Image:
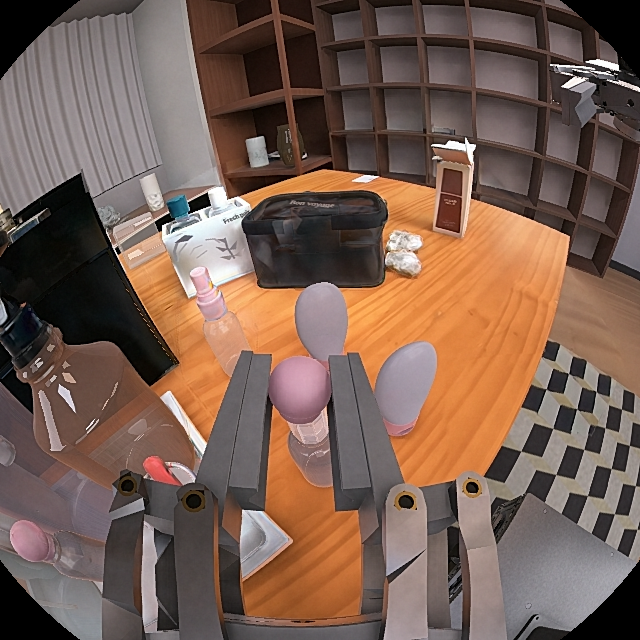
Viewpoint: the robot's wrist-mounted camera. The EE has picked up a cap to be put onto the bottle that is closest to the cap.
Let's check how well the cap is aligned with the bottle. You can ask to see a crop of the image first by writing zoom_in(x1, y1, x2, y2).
zoom_in(240, 350, 340, 450)
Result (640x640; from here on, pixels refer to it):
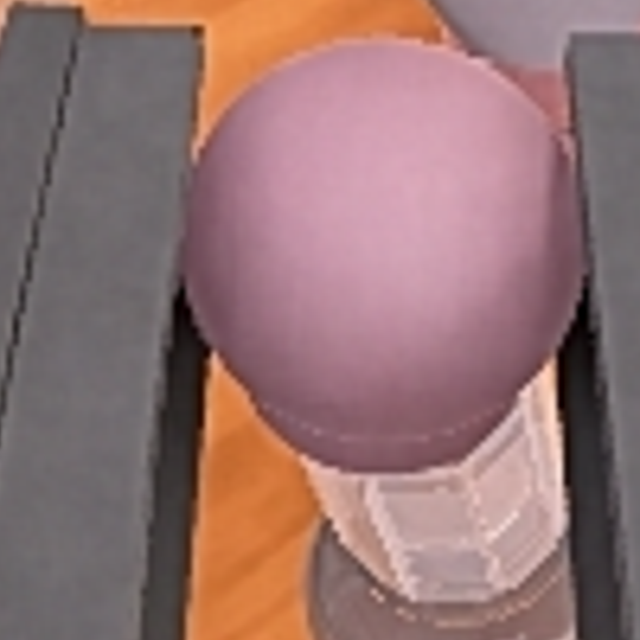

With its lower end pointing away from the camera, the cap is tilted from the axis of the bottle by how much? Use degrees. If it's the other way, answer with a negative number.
-1

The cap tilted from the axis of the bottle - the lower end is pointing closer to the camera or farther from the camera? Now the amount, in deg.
1° closer

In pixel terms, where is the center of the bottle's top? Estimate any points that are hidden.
[412, 373]

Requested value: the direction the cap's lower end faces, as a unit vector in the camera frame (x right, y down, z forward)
[-0.06, 0.78, 0.62]

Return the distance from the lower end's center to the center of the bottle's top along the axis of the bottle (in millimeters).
2.7

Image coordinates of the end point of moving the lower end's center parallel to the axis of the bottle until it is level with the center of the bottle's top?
[388, 374]

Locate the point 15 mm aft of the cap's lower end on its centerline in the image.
[383, 220]

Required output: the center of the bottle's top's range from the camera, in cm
12.3 cm

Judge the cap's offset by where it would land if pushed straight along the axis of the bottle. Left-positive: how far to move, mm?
-1.6 mm

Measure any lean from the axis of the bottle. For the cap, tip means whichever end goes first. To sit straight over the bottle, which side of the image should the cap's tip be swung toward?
Right

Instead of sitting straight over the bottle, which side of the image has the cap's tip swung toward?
Left
